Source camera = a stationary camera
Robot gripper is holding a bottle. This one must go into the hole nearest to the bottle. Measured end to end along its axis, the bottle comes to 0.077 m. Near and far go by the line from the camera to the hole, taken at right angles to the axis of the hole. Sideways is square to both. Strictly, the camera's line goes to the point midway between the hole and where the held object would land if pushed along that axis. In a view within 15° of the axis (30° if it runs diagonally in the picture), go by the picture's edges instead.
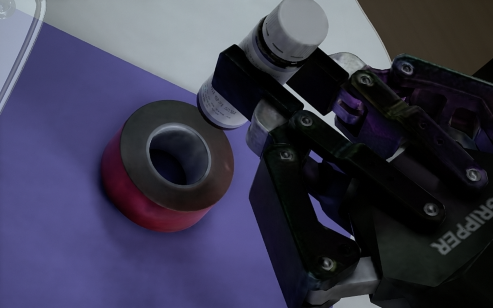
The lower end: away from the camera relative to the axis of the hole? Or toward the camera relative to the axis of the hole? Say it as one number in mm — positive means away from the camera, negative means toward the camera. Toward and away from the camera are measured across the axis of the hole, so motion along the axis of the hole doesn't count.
10.1
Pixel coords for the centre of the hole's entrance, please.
[179, 155]
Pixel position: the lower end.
[221, 105]
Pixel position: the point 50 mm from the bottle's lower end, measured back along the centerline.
[273, 51]
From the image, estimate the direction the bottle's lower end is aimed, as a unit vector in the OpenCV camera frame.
[-0.41, 0.39, 0.83]
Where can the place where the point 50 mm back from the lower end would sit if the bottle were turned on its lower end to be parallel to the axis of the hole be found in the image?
[273, 51]
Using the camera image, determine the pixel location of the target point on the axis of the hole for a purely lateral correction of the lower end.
[210, 122]
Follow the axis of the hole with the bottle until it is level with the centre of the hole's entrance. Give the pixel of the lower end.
[190, 138]
